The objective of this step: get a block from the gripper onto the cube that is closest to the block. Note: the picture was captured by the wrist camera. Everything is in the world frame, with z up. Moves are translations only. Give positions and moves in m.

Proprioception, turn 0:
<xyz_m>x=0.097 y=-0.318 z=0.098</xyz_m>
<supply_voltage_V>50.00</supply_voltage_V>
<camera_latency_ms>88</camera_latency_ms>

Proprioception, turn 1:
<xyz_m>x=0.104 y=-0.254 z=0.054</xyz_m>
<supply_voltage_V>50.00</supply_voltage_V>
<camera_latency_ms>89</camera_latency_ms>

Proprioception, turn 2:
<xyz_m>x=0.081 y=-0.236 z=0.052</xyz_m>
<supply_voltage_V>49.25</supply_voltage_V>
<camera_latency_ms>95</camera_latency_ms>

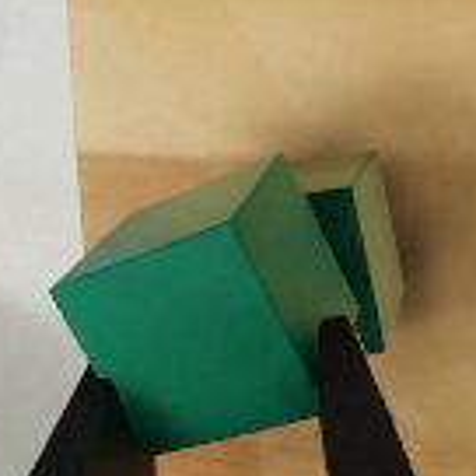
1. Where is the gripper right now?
x=0.081 y=-0.236 z=0.052
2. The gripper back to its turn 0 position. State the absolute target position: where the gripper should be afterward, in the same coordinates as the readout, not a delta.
x=0.097 y=-0.318 z=0.098
